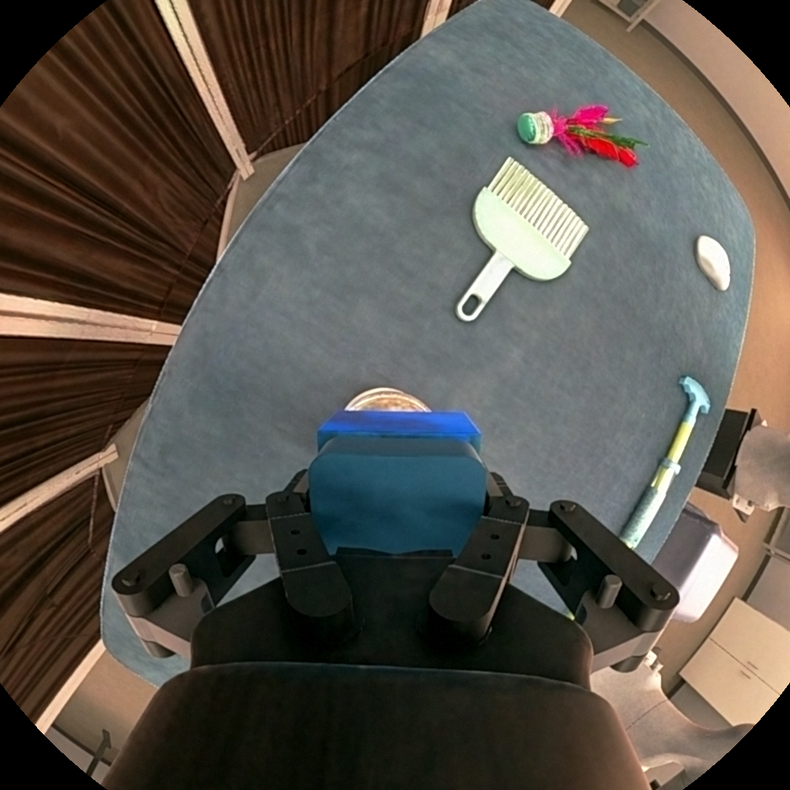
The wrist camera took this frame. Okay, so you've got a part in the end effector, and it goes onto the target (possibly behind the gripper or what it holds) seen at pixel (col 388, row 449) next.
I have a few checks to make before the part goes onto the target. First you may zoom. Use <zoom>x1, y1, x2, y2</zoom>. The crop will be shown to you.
<zoom>260, 290, 500, 530</zoom>
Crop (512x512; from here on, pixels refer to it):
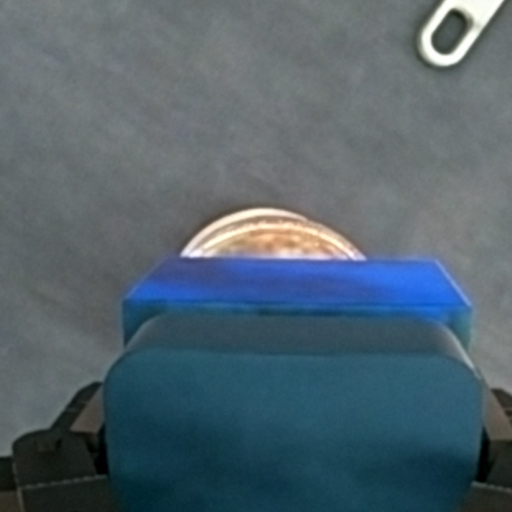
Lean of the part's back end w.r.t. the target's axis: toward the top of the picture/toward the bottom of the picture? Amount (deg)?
4° down
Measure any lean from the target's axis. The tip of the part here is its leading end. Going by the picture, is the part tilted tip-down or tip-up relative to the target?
tip-up
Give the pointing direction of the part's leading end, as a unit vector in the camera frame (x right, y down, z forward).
[0.04, -0.16, 0.99]
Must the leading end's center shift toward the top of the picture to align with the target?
No
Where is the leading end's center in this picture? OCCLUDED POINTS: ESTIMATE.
[298, 388]
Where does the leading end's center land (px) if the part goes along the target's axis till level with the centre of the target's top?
[271, 315]
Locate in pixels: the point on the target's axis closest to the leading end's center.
[303, 421]
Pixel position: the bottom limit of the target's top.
[275, 451]
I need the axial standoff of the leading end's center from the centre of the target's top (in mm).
77
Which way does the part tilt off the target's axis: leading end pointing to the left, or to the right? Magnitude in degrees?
8° right
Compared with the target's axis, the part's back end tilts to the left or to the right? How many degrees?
8° left
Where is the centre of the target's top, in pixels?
[275, 339]
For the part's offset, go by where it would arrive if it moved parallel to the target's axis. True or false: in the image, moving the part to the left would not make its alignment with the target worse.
False
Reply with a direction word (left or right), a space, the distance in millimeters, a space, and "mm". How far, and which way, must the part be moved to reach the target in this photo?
right 1 mm
